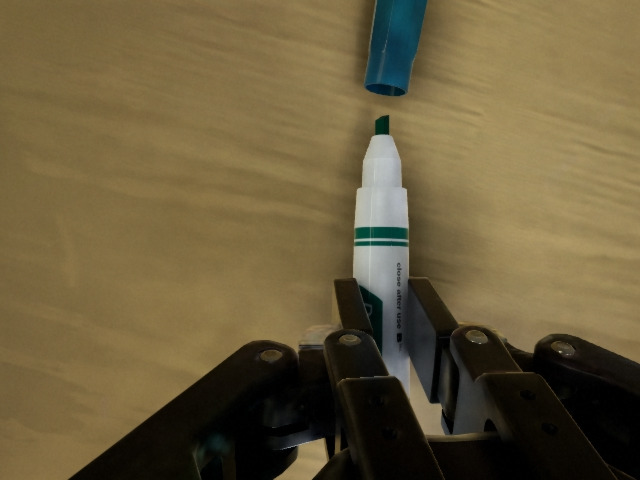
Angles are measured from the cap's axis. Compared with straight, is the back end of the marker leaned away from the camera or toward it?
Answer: Toward the camera
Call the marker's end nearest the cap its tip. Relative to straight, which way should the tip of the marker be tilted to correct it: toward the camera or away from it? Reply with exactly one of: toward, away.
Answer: toward
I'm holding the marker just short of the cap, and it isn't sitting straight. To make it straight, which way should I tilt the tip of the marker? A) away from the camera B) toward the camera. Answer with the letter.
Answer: B
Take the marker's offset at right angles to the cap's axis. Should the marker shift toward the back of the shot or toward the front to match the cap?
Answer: Toward the back
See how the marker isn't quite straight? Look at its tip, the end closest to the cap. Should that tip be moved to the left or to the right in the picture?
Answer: Right
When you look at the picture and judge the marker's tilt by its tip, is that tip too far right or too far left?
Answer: The tip is too far left.
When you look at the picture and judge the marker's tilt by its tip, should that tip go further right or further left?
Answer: The tip should go further right.
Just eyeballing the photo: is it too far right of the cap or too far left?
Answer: It's too far right.
